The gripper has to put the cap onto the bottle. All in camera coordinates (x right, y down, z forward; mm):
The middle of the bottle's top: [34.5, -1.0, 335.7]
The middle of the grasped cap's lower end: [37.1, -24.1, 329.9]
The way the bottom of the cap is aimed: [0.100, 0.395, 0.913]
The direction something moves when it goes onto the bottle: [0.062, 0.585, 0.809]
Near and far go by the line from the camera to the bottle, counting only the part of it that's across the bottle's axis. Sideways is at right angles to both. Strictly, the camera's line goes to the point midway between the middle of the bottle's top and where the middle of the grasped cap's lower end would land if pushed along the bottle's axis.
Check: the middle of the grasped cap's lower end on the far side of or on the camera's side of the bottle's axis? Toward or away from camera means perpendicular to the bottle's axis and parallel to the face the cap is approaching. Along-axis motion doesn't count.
far side

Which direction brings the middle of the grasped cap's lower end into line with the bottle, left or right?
left

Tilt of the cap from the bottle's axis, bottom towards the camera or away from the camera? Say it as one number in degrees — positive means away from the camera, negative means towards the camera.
13

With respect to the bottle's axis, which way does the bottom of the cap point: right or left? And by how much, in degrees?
right, 1°
